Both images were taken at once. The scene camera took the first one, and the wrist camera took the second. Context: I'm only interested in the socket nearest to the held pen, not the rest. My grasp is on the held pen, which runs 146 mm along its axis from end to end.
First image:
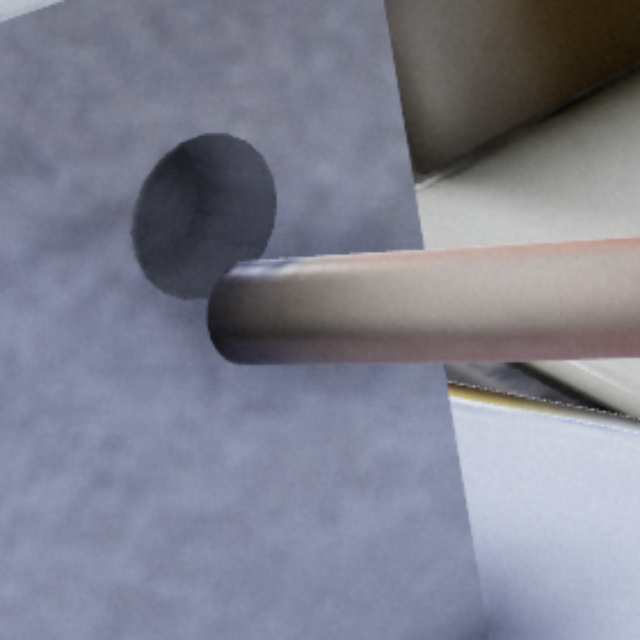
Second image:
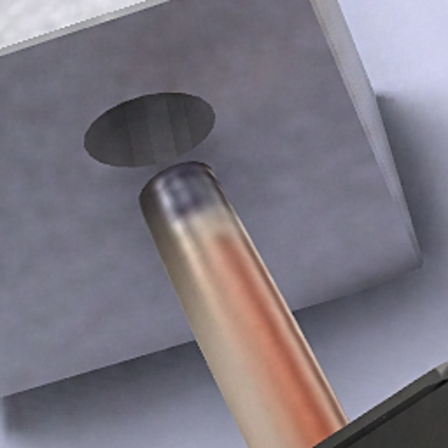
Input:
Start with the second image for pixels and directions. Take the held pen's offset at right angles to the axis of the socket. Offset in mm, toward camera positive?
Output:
-8.0 mm

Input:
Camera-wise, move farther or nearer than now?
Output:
Nearer

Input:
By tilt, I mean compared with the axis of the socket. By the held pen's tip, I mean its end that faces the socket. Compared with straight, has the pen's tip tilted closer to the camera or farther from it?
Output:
Farther from the camera.

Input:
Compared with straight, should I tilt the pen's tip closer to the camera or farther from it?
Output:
Closer to the camera.

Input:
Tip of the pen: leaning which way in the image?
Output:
Left

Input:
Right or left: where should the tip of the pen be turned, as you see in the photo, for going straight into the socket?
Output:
right

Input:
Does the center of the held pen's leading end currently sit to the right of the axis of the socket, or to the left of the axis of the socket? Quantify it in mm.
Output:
right, 1.6 mm
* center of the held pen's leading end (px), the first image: x=243, y=313
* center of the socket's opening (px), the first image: x=205, y=217
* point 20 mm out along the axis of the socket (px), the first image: x=345, y=242
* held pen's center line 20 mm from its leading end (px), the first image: x=424, y=305
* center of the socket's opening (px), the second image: x=149, y=130
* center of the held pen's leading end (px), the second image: x=176, y=189
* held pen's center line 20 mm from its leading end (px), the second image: x=244, y=323
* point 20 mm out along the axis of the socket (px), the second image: x=180, y=289
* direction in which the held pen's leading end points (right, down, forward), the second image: [-0.34, -0.64, 0.69]
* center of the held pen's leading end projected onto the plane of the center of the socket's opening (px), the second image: x=171, y=166
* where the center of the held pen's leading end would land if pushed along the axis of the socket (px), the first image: x=223, y=308
